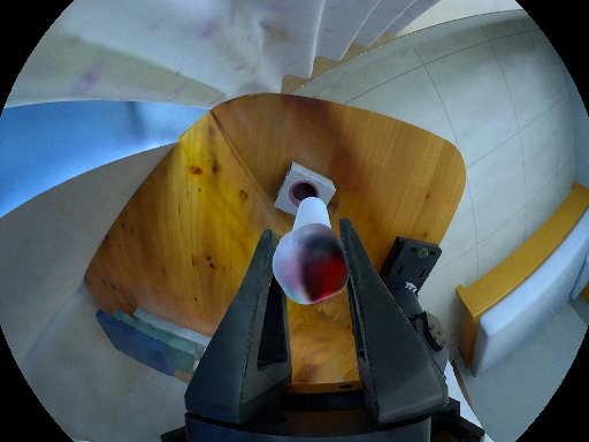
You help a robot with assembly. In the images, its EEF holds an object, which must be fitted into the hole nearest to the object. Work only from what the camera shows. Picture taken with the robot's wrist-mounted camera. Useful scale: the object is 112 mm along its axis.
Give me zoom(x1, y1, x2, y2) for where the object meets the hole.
zoom(230, 160, 370, 300)
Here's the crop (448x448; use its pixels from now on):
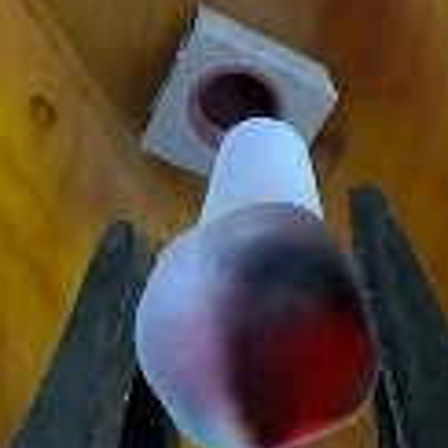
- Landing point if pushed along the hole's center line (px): [259, 117]
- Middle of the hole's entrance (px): [235, 110]
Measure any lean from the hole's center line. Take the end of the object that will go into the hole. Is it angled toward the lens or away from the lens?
Away from the lens
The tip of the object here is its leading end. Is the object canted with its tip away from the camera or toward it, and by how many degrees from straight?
Tip away from the camera, 10°
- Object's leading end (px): [263, 160]
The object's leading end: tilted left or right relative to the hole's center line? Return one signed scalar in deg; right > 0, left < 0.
1
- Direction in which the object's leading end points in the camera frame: [0.08, -0.29, 0.96]
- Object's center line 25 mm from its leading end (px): [264, 185]
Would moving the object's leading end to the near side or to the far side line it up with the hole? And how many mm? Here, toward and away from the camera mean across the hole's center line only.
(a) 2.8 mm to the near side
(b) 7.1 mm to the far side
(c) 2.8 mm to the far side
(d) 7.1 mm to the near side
a
